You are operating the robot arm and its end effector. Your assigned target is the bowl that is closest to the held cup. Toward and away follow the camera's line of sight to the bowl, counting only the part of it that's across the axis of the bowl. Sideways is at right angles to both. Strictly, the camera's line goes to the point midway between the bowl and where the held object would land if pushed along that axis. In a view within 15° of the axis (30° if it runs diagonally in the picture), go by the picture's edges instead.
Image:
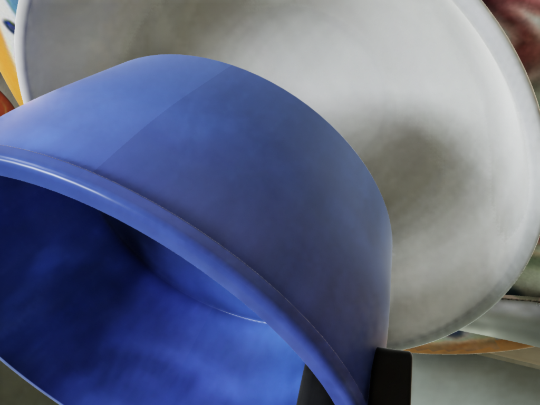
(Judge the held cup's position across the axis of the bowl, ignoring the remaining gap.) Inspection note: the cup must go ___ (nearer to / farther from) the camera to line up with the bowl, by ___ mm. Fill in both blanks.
Nearer to, 10.4 mm
